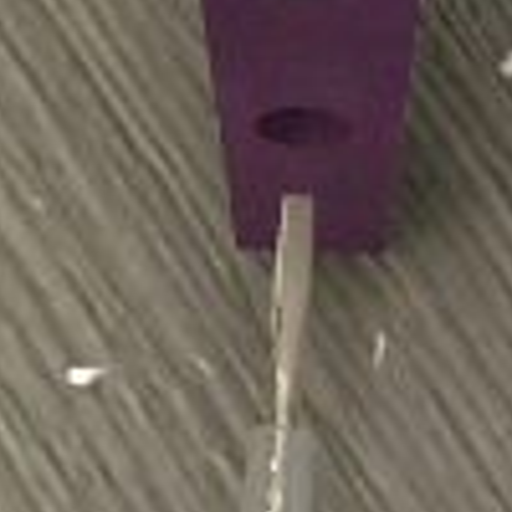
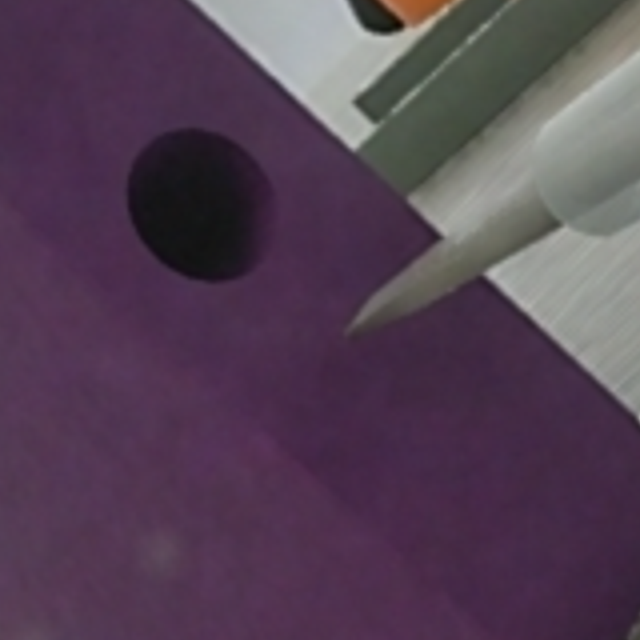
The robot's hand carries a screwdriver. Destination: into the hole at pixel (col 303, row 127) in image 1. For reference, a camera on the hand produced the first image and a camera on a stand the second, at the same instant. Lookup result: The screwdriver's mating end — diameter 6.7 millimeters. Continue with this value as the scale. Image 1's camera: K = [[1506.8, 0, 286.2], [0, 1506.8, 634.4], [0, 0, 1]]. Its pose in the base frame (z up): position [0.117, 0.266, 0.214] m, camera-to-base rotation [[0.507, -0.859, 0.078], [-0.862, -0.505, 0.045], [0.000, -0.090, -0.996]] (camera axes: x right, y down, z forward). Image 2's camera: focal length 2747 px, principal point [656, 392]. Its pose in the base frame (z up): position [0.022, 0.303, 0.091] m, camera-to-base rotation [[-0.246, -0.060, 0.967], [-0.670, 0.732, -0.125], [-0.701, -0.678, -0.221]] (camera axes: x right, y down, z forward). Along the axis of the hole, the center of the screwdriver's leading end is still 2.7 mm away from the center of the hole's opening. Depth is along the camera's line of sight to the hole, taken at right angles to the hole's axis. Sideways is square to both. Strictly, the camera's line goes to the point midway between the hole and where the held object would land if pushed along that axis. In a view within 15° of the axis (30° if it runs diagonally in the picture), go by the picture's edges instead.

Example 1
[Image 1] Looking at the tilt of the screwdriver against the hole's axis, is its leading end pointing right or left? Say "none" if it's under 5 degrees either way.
none

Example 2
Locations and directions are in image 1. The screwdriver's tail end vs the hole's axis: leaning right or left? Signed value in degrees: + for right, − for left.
-1

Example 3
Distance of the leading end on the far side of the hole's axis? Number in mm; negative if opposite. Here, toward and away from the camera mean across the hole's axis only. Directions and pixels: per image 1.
9.8
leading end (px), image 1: [299, 197]
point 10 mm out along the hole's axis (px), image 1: [298, 235]
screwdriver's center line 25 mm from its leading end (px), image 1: [281, 451]
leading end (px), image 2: [360, 319]
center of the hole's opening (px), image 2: [203, 204]
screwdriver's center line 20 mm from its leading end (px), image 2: [552, 197]
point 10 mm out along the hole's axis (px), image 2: [284, 135]
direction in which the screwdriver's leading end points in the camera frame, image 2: [-0.53, 0.26, 0.80]
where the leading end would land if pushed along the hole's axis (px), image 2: [338, 334]
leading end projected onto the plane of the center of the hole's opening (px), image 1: [300, 170]
